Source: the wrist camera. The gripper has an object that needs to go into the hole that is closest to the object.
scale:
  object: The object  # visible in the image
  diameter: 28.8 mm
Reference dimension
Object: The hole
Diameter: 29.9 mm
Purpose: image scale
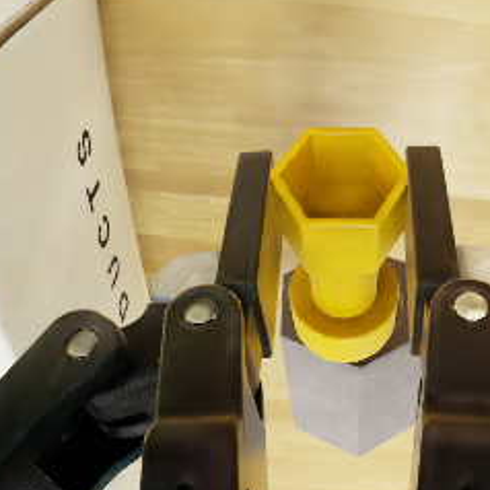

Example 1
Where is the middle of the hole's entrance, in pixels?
(354, 300)
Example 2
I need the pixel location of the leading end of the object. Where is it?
(344, 316)
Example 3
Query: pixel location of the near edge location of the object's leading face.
(344, 363)
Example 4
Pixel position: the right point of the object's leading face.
(394, 315)
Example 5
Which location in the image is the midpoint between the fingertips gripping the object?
(341, 183)
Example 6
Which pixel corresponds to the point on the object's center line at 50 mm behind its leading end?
(342, 217)
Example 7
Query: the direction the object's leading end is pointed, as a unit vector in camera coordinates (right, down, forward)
[0.06, 0.54, 0.84]
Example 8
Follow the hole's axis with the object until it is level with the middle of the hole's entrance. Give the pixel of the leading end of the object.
(344, 332)
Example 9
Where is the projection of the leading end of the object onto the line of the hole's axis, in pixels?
(354, 284)
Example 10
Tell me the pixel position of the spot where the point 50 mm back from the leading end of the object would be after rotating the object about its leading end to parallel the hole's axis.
(339, 173)
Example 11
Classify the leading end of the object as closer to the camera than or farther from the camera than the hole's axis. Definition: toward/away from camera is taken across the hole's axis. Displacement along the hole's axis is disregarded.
Closer
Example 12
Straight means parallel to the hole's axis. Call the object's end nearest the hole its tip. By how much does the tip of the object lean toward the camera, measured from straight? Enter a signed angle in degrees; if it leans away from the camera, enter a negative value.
-16°
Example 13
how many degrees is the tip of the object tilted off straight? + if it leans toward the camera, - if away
-16°
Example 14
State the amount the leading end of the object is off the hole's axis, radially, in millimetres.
12.9 mm
